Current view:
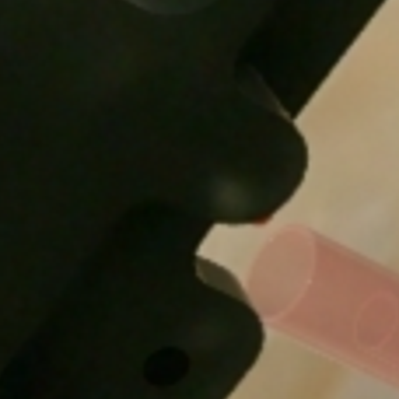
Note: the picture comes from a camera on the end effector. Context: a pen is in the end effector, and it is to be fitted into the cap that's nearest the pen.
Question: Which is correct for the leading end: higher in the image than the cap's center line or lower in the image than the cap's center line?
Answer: higher
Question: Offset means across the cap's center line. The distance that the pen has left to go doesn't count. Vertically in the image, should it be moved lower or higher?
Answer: Lower
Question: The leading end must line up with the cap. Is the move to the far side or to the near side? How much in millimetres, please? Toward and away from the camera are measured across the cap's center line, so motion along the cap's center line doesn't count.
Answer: 1.4 mm to the near side
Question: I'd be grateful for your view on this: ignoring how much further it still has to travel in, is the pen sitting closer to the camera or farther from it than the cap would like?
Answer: farther
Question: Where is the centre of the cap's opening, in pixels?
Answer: (278, 272)
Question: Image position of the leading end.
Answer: (270, 219)
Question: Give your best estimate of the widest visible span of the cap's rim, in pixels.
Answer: 93
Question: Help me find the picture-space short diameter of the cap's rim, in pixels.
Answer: 53
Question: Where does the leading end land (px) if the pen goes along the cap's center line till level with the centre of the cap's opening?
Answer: (292, 230)
